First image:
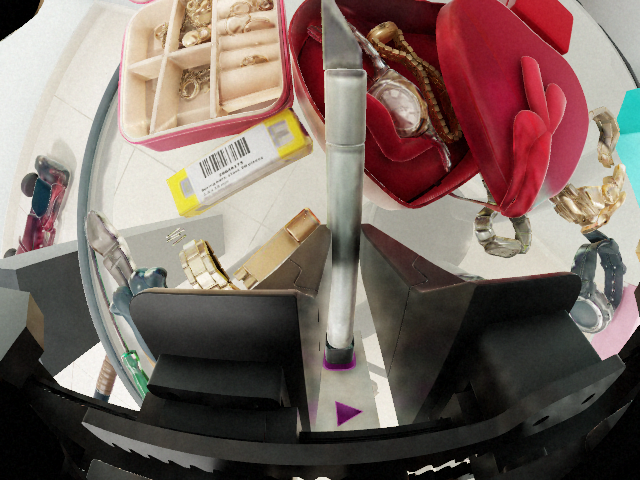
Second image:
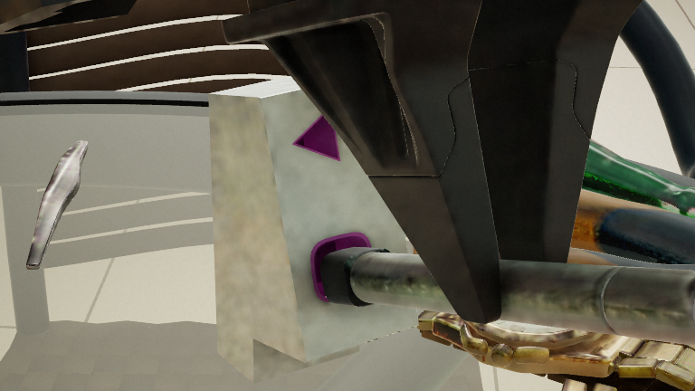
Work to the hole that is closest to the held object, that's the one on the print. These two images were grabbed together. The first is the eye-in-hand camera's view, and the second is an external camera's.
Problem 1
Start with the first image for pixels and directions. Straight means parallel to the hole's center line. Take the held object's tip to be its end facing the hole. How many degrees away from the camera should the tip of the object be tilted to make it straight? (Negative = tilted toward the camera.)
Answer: -6.2°
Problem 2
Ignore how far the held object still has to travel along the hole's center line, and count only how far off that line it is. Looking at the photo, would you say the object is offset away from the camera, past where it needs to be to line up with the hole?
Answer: Yes
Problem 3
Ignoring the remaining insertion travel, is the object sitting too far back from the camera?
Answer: Yes.
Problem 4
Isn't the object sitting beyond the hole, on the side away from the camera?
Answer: Yes
